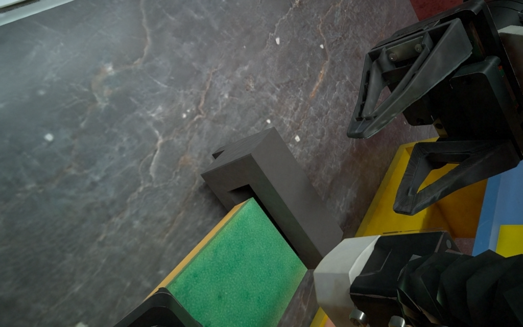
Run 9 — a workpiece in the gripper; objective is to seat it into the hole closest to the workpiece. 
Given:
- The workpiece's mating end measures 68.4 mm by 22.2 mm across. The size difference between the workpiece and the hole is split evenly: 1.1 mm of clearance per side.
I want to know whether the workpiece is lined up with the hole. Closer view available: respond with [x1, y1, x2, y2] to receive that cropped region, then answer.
[150, 117, 360, 327]
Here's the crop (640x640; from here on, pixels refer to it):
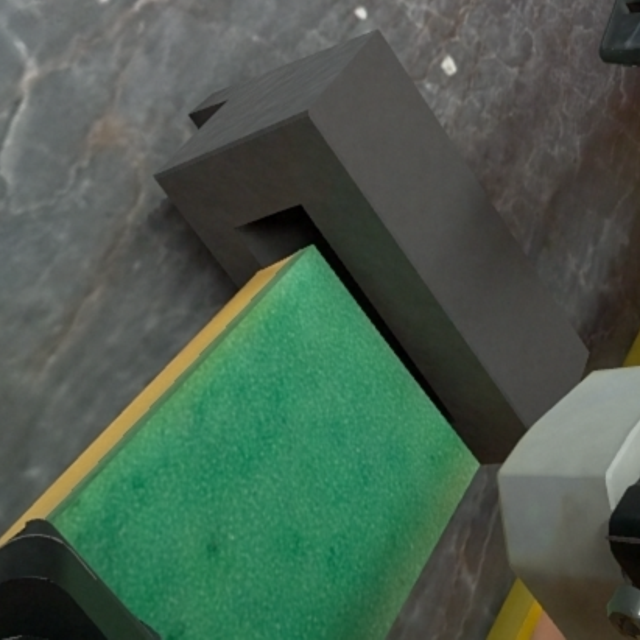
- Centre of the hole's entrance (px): [346, 325]
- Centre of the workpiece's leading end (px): [369, 365]
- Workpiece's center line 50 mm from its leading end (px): [253, 523]
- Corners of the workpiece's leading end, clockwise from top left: [259, 268], [313, 243], [481, 464], [418, 474]
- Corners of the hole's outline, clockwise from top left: [232, 227], [300, 203], [458, 422], [385, 430]
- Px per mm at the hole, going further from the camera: 2.5
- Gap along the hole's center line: 4.7 mm
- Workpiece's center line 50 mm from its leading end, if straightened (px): [270, 537]
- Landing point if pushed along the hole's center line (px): [376, 351]
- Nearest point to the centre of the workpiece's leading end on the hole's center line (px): [338, 338]
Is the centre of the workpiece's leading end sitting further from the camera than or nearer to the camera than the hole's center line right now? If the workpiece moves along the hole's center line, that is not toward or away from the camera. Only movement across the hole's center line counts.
Further
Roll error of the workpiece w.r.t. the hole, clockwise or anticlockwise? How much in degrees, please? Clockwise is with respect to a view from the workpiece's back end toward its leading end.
Anticlockwise, 7°
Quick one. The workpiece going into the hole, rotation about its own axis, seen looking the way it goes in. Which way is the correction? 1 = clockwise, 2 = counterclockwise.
1
